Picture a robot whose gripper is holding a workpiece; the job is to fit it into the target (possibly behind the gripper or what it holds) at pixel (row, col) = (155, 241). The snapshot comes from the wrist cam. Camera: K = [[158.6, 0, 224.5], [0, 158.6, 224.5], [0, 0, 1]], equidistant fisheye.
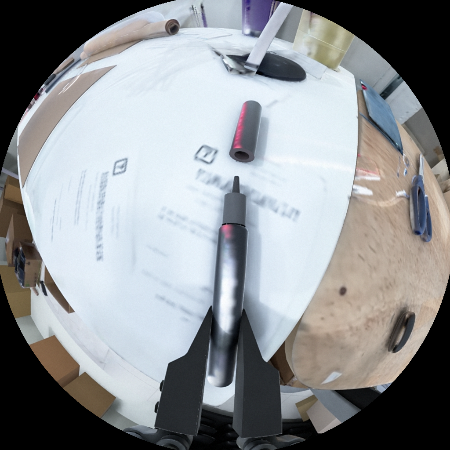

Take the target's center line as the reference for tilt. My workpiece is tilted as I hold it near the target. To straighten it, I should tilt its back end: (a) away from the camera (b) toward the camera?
a
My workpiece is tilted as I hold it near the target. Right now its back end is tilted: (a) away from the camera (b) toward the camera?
b
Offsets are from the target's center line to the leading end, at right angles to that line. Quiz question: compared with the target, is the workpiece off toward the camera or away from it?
Toward it
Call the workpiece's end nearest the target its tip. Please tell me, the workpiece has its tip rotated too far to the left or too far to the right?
Too far to the left.
